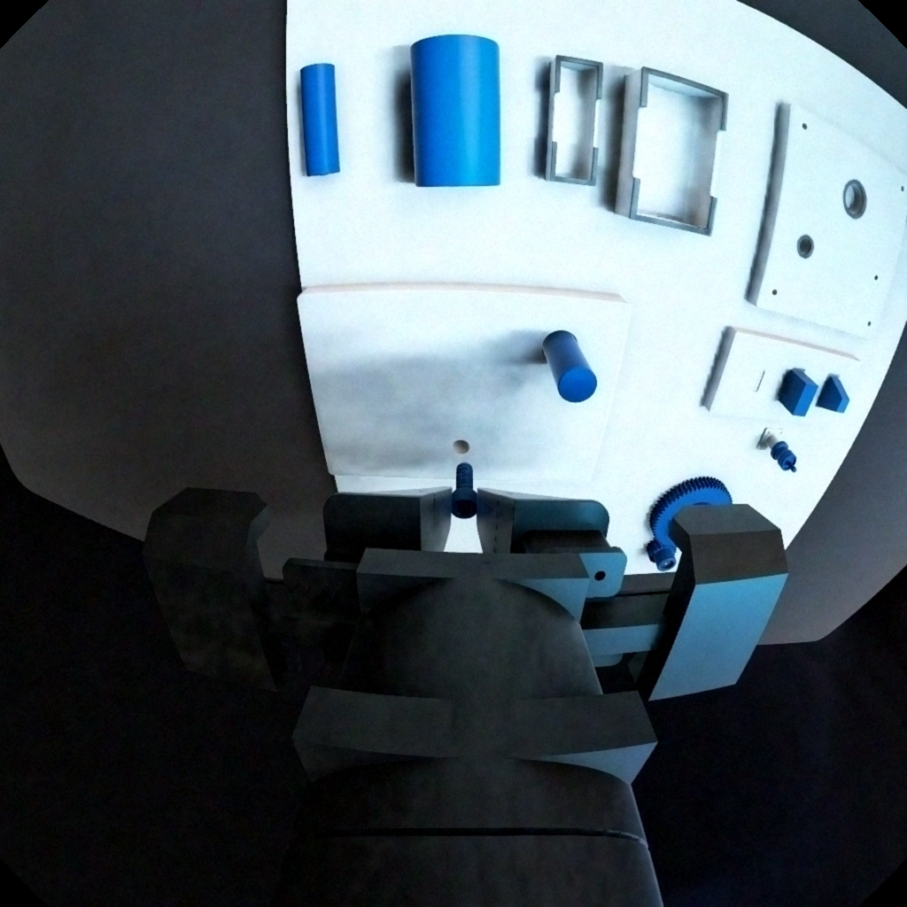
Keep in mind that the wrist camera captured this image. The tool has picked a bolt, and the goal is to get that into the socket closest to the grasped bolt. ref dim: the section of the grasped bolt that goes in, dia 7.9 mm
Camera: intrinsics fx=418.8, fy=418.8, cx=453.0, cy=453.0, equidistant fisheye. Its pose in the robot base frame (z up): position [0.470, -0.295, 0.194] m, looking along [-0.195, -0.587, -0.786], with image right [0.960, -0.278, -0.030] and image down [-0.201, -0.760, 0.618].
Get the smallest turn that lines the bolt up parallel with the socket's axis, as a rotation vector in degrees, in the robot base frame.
[1, 0, 0]
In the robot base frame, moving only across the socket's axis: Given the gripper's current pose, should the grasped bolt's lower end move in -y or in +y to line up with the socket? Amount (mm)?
-y, 0.2 mm
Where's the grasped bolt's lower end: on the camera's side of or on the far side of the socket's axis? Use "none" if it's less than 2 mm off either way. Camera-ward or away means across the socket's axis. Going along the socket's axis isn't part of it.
none
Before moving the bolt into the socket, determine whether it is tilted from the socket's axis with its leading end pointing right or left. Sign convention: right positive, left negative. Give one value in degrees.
0
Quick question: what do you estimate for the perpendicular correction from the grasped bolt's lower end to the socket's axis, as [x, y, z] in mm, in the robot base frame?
[-2.5, -0.2, 0.0]
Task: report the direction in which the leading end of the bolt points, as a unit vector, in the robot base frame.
[-0.01, -0.01, -1.00]
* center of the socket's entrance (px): [460, 447]
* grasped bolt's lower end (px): [464, 468]
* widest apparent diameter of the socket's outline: 17 px
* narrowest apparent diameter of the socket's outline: 14 px
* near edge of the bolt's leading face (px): [464, 462]
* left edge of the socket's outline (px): [451, 447]
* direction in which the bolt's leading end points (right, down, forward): [0.03, -0.61, 0.80]
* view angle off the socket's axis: 37°
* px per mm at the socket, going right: 1.9
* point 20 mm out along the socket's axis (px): [459, 472]
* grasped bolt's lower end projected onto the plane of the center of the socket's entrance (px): [464, 446]
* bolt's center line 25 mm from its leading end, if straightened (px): [464, 505]
